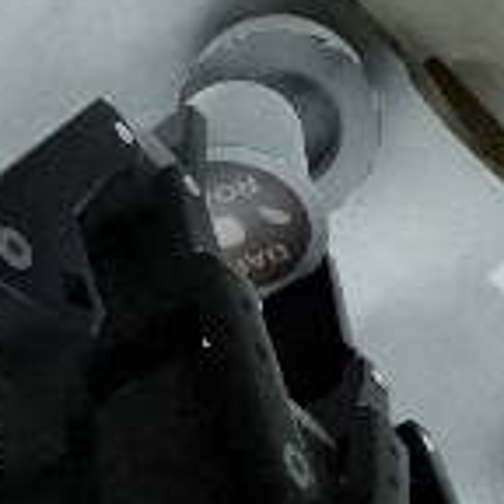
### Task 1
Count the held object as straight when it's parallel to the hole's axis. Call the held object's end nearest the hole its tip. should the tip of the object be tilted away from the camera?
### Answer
yes
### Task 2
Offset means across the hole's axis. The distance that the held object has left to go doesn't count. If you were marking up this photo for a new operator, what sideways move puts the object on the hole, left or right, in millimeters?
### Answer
Right, 11.1 mm
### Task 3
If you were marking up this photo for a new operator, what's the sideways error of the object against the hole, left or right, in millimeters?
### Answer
Left, 11.1 mm
